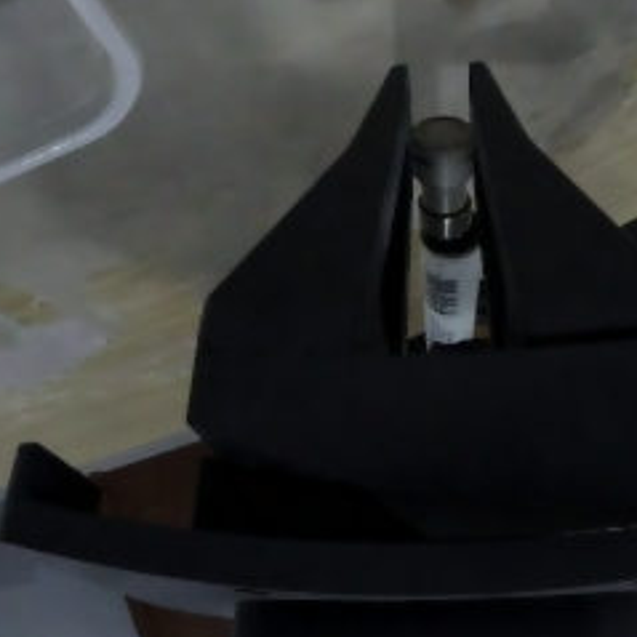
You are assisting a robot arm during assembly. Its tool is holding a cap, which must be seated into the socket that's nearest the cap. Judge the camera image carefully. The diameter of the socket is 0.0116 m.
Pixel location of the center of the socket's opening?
(451, 229)
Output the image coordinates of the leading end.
(445, 221)
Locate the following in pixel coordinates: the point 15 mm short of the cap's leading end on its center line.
(443, 168)
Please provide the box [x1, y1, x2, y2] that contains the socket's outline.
[425, 206, 478, 253]
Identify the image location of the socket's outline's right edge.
(479, 229)
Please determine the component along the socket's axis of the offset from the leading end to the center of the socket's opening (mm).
5
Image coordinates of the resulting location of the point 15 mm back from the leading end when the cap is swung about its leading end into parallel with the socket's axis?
(445, 188)
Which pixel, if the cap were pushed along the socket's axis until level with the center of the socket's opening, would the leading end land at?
(445, 231)
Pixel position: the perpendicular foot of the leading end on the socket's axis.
(452, 220)
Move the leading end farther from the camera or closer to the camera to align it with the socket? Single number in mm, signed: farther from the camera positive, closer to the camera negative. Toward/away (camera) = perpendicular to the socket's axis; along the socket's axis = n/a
0
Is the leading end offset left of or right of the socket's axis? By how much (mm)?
2 mm left
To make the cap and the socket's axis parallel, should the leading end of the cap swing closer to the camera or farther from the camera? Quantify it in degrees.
21° farther
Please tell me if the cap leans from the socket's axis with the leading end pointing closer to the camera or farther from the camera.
closer
